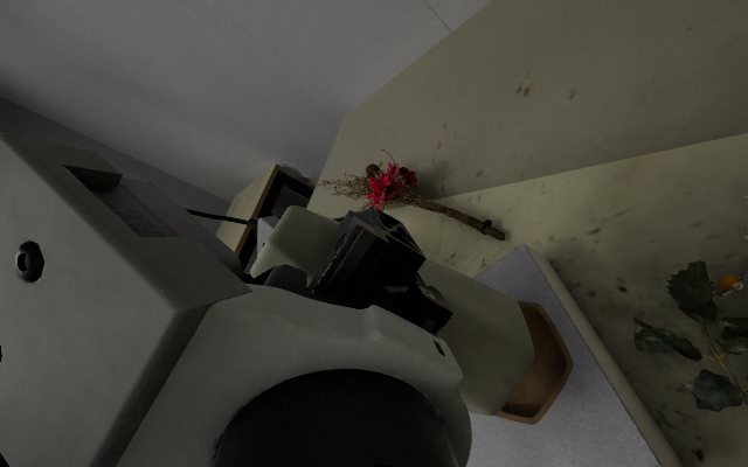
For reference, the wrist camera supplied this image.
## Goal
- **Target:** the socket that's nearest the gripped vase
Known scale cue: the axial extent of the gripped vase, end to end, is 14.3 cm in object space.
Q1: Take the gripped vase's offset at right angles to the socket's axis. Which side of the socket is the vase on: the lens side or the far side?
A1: the lens side
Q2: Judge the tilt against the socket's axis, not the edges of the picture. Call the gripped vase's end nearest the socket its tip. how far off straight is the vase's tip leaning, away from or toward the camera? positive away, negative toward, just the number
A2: -15.3°
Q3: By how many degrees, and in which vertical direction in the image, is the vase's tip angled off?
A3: 6.6° down
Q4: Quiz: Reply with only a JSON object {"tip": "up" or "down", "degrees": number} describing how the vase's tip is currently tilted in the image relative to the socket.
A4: {"tip": "down", "degrees": 6.6}
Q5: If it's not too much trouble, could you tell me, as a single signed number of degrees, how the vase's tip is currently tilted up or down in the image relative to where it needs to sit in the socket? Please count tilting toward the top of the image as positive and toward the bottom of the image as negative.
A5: -6.6°
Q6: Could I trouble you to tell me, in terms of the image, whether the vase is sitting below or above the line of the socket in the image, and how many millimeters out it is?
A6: Below, 3.5 mm
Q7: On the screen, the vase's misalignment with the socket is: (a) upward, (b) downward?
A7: (b) downward
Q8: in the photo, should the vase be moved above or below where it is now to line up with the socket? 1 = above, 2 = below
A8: 1
